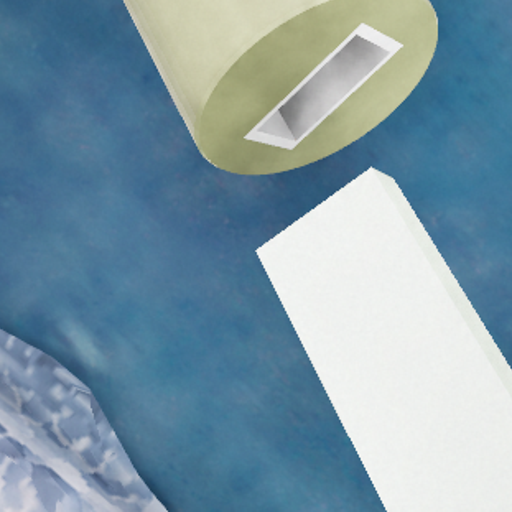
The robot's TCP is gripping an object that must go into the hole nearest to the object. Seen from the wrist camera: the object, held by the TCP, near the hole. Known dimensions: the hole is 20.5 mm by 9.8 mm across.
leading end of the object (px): (325, 213)
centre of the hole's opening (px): (324, 91)
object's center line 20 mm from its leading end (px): (402, 350)
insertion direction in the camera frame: [-0.48, -0.74, 0.46]
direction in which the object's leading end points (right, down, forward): [-0.48, -0.78, 0.41]
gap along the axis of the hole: 17 mm
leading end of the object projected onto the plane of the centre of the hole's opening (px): (270, 117)
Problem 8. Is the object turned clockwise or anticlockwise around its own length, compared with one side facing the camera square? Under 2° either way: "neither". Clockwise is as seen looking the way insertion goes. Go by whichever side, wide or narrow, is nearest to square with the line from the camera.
anticlockwise
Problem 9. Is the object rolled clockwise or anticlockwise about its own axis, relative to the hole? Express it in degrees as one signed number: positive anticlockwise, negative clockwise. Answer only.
-9.0
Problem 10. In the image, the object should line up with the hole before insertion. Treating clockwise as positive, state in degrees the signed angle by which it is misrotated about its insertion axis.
+9.0°
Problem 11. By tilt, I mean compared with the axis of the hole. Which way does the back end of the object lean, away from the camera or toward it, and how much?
Away from the camera, 3.4 degrees.
